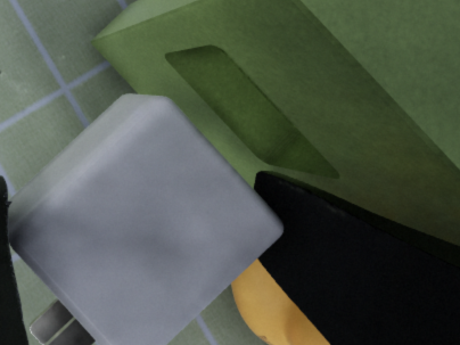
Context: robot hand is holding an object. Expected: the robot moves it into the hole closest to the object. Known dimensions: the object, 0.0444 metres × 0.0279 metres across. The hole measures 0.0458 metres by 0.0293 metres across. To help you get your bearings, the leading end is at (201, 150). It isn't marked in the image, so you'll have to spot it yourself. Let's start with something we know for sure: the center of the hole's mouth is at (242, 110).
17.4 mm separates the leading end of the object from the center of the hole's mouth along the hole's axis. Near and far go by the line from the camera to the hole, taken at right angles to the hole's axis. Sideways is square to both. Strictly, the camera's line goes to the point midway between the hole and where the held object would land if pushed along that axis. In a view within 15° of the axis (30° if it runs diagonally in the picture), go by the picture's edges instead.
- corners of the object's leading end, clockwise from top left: (128, 90), (170, 92), (293, 226), (226, 197)
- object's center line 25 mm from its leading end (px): (132, 214)
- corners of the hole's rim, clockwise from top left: (160, 54), (217, 43), (346, 181), (262, 163)
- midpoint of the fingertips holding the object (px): (126, 203)
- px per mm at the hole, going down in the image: 4.1
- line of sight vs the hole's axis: 67°
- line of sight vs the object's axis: 75°
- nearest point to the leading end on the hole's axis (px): (198, 153)
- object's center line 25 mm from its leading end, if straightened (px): (135, 216)
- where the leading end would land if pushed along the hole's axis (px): (246, 105)
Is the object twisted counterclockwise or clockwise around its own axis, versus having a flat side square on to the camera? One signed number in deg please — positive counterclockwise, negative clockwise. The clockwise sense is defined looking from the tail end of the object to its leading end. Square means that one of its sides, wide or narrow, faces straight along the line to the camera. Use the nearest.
-25
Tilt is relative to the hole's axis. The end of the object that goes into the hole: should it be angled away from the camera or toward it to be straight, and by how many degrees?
Away from the camera, 2°
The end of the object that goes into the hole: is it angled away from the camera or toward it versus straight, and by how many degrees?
Toward the camera, 2°
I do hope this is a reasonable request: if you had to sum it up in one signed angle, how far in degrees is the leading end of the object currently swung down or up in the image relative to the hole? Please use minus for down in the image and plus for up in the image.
-2°
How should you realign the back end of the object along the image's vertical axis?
Tilt it down
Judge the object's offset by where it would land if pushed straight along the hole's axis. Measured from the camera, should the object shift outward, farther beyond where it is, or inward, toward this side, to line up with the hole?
Outward
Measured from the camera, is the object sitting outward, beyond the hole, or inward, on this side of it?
Inward
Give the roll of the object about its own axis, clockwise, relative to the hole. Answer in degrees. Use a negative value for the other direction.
0
